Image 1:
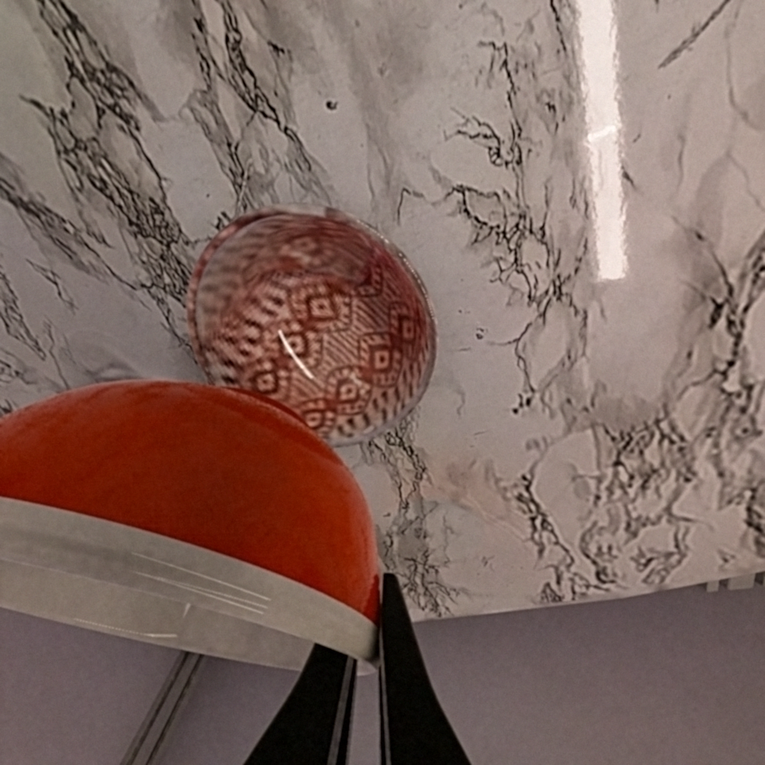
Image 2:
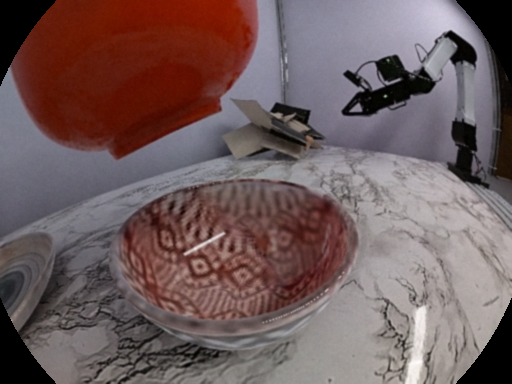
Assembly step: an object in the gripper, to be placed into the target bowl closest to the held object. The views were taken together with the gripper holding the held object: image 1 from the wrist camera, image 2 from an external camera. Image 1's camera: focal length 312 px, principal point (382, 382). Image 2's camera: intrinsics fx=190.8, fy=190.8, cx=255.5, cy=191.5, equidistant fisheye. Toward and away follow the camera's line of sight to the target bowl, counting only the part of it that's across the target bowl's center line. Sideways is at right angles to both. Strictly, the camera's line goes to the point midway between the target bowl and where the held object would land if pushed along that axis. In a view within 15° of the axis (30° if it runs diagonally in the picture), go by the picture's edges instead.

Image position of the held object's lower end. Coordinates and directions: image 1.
(253, 434)

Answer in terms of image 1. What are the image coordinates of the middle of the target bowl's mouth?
(310, 348)

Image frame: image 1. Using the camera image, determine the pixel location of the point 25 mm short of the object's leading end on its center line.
(220, 494)

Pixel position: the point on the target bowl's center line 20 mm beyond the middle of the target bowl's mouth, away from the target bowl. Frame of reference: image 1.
(296, 365)

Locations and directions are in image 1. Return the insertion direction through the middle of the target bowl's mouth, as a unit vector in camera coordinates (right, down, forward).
[0.08, -0.45, 0.89]

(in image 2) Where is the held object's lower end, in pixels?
(168, 134)

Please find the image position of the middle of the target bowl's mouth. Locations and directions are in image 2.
(229, 214)

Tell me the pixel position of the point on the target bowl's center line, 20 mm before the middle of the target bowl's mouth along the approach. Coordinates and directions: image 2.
(224, 174)

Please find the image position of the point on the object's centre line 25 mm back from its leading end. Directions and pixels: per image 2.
(149, 85)

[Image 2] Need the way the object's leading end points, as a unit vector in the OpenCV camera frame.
[0.31, 0.85, 0.43]

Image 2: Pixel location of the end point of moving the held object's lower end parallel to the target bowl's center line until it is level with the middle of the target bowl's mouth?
(181, 215)

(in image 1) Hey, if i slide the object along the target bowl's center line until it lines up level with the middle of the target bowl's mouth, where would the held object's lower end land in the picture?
(289, 386)

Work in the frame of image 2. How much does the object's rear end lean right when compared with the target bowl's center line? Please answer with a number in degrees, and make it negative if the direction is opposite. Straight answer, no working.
-16

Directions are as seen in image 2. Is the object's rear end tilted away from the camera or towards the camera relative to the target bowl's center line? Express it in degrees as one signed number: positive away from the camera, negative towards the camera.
-1
